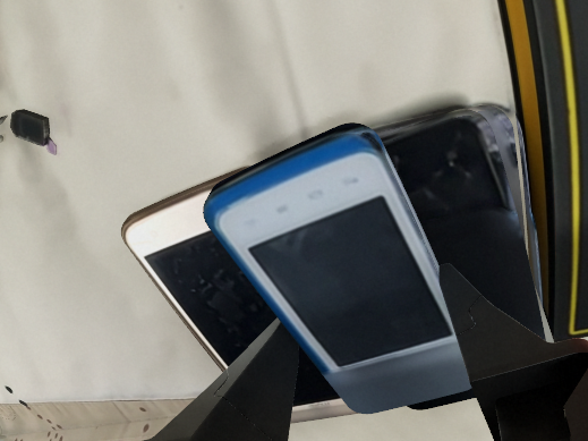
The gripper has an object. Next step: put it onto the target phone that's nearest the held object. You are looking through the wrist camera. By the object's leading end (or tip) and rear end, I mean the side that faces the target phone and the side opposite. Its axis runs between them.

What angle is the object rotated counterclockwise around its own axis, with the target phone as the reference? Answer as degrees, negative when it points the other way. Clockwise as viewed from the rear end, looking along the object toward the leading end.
0.9
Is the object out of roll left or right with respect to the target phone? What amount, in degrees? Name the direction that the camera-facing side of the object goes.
Left, 0.9°
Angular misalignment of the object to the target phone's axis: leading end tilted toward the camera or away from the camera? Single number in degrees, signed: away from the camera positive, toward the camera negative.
-0.4
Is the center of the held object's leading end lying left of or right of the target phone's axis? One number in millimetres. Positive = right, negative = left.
-31
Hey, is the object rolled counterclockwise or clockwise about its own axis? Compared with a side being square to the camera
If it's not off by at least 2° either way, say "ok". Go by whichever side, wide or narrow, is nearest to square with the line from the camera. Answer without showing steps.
Counterclockwise
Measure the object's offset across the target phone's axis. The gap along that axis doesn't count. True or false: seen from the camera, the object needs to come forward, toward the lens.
False
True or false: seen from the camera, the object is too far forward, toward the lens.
True
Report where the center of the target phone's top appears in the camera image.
[441, 300]
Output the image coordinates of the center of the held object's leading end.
[361, 291]
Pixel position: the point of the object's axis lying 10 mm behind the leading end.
[361, 309]
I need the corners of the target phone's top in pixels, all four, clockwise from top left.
[270, 189], [486, 107], [553, 379], [409, 414]
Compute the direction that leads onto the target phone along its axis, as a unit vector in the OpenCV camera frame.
[0.07, -0.68, 0.73]
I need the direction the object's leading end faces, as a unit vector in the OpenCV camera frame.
[0.06, -0.69, 0.72]
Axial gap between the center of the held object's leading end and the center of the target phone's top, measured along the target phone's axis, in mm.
6 mm
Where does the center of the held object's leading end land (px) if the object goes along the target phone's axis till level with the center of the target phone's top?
[362, 280]
